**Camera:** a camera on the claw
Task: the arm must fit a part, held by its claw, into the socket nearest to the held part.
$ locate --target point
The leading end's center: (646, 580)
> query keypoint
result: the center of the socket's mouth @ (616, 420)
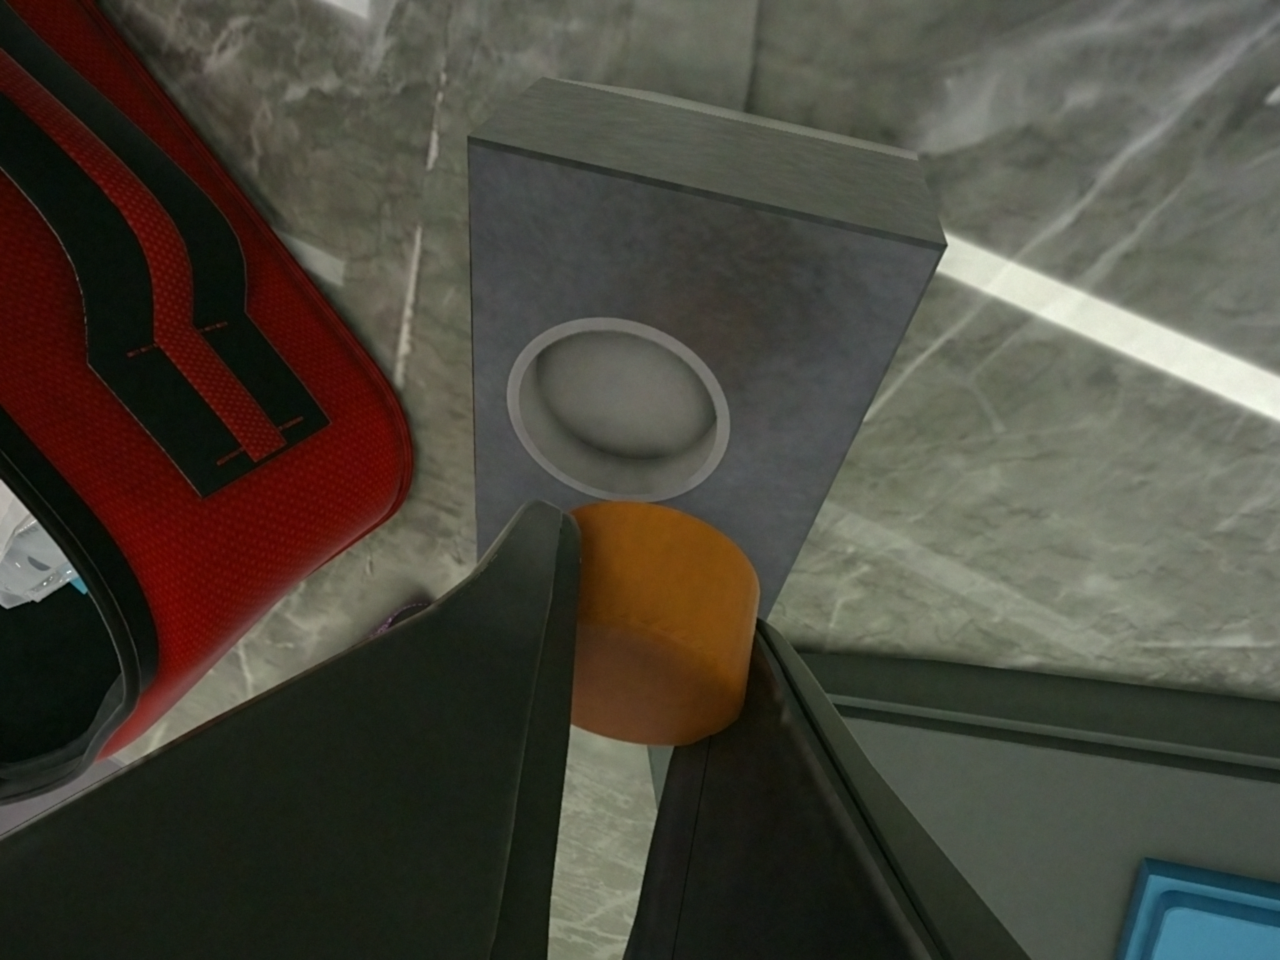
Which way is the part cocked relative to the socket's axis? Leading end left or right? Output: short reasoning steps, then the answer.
Leading end at (646, 580)
10 mm back along its center line: (628, 647)
If it were straight, that would be at (631, 646)
The difference has a component of 2.4 px left
At about 8.64 px/mm, that's 2.4 / 8.64 = 0.3 mm
Its tail end leans asin(0.3 / 10) = 2° that way, so its leading end points right
=> right
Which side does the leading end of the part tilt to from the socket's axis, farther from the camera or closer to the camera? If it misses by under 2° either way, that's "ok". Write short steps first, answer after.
If it were straight, the part would be seen about 51° from end-on
It's seen about 54° from end-on
Its tail end leans 54 - 51 = 3° farther from the camera, so its leading end points closer to the camera
=> closer
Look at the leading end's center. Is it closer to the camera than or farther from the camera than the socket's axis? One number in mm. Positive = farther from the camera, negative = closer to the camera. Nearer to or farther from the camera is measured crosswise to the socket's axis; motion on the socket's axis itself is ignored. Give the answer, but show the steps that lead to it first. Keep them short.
Leading end at (646, 580), socket at (616, 420)
Gap along the axis ≈ 27.3 mm
Pushed straight in, it lands at (677, 445)
Its miss has a component of 7.1 px farther from the camera
Scale that way ≈ 5.03 px/mm
Offset = 7.1 / 5.03 = 1.4 mm
=> 1.4
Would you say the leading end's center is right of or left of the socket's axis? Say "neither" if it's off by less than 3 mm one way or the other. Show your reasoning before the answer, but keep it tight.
Leading end at (646, 580), socket at (616, 420)
Gap along the axis ≈ 27.3 mm
Pushed straight in, it lands at (677, 445)
Its miss has a component of 66.4 px right
Scale that way ≈ 6.47 px/mm
Offset = 66.4 / 6.47 = 10.3 mm
=> right
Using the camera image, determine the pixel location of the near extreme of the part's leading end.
(672, 509)
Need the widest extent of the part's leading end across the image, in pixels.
224 px
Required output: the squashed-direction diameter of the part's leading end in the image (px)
134 px
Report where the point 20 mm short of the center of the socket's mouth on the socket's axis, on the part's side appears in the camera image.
(584, 509)
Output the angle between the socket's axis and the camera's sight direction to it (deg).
39°
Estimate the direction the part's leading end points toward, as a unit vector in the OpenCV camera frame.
[0.22, -0.68, 0.69]
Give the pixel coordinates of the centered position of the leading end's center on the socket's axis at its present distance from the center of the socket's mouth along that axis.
(570, 550)
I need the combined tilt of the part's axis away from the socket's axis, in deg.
3°
